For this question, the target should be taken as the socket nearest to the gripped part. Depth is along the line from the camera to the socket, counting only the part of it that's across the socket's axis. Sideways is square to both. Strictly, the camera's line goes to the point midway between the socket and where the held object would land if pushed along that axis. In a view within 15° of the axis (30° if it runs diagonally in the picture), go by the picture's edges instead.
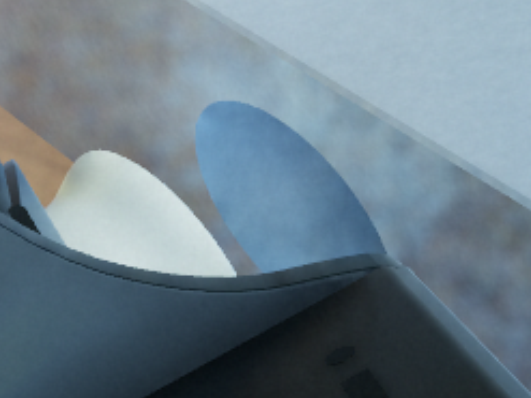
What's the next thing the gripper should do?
Move the gripped part 0.0045 m toward the bottom of the picture and 0.0023 m to the near side. Then slide it straight in.

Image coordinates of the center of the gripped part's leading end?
(164,261)

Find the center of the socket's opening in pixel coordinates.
(289,218)

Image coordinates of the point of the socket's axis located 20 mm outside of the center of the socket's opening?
(155,319)

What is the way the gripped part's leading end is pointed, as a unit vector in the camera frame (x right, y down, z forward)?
[0.79, -0.54, 0.30]

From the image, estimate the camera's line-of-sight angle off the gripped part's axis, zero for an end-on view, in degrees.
68

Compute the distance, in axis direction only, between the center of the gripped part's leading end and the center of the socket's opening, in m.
0.0143

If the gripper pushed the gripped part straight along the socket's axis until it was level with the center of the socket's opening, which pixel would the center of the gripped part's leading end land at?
(258,192)
